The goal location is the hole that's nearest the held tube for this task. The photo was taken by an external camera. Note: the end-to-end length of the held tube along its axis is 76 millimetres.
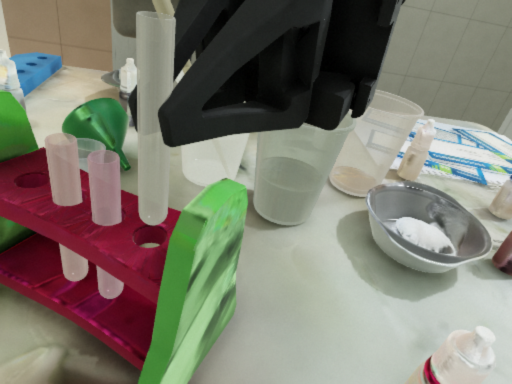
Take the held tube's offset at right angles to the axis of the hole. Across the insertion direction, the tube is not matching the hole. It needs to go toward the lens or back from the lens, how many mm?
Toward the lens, 5.6 mm.
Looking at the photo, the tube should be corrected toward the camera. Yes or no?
Yes
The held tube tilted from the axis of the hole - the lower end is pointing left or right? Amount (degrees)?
Right, 0.8°
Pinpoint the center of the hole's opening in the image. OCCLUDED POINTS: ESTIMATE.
(150, 235)
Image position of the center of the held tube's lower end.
(153, 222)
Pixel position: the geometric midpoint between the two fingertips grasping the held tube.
(148, 125)
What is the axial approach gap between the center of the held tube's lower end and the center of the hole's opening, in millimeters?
2.4 mm
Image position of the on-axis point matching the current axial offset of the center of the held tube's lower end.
(150, 231)
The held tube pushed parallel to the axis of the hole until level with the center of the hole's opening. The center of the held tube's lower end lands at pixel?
(153, 226)
